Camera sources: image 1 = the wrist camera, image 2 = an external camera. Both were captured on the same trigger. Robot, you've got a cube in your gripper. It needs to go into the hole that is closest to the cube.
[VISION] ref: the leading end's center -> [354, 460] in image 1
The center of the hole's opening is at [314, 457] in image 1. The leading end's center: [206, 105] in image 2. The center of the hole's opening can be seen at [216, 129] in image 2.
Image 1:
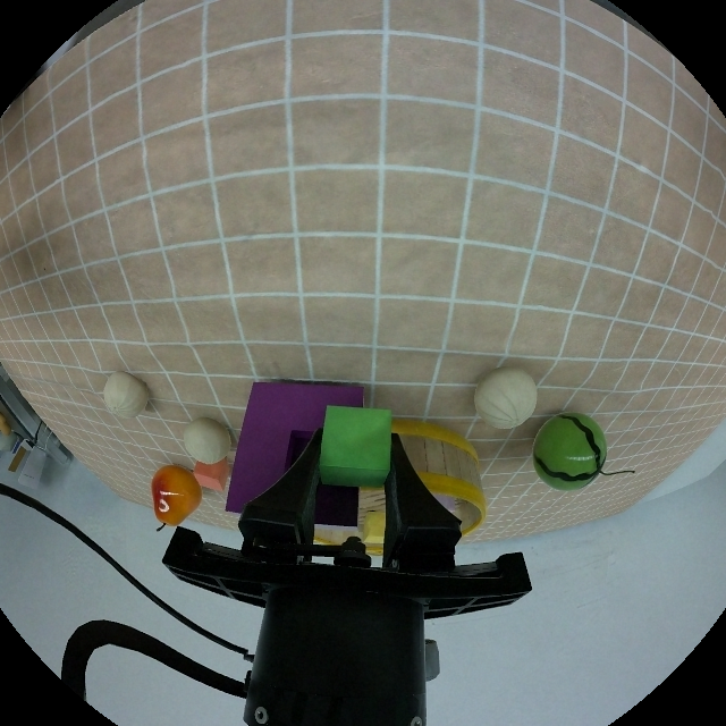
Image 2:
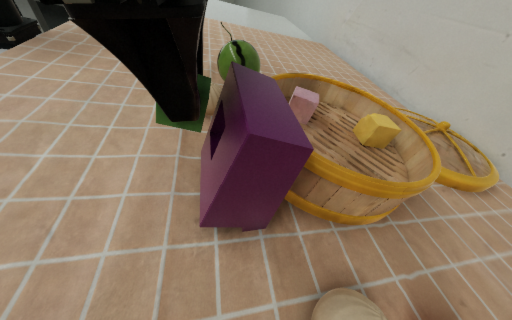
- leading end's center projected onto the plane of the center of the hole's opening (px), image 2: [216, 108]
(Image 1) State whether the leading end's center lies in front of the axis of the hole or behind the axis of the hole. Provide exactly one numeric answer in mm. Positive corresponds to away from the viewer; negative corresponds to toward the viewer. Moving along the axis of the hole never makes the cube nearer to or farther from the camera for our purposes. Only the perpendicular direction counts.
-11
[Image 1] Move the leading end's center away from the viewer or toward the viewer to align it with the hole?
away
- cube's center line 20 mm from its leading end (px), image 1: [356, 447]
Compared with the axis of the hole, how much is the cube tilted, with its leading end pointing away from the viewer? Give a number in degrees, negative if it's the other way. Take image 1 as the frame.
-2
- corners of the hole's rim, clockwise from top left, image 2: [222, 97], [225, 126], [210, 162], [210, 131]
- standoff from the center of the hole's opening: 8 mm
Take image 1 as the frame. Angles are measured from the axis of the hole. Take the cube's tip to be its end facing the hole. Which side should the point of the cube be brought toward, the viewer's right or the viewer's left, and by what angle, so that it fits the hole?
The viewer's right, 5°
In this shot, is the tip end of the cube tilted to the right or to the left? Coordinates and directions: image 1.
It's tilted to the left.
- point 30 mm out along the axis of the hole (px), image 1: [306, 440]
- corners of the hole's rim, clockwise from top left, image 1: [290, 429], [345, 433], [341, 486], [282, 481]
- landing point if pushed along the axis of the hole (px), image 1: [354, 464]
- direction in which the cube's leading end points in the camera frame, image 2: [0.92, 0.18, 0.35]
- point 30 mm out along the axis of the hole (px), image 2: [174, 119]
